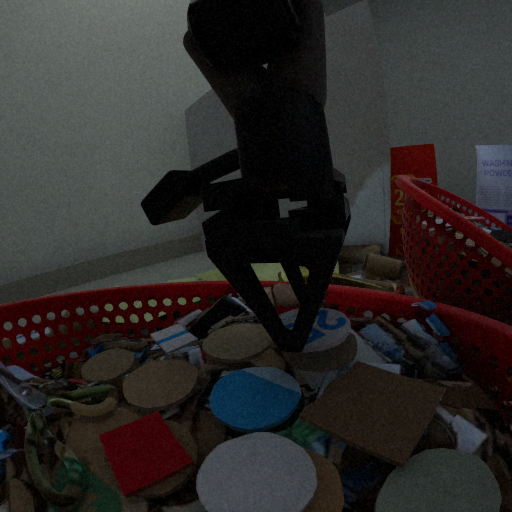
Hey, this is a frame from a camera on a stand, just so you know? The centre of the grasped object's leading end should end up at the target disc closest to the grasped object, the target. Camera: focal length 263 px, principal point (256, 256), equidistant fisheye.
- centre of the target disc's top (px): (319, 344)
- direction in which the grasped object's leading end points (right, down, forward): [0.11, 0.97, 0.22]
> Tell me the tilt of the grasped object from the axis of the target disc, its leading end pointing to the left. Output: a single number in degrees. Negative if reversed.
1
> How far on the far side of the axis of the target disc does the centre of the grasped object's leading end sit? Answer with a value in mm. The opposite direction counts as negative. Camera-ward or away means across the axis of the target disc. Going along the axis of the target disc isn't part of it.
1
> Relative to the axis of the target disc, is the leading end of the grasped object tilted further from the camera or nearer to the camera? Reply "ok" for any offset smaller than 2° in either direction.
ok
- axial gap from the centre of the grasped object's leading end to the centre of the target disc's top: 13 mm
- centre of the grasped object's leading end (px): (309, 329)
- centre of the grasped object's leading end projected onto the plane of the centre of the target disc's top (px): (310, 344)
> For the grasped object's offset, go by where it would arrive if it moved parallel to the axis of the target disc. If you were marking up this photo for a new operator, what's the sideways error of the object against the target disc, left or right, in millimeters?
Left, 7 mm
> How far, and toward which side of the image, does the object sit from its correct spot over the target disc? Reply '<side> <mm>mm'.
left 7mm
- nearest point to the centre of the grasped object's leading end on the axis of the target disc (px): (319, 329)
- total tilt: 1°
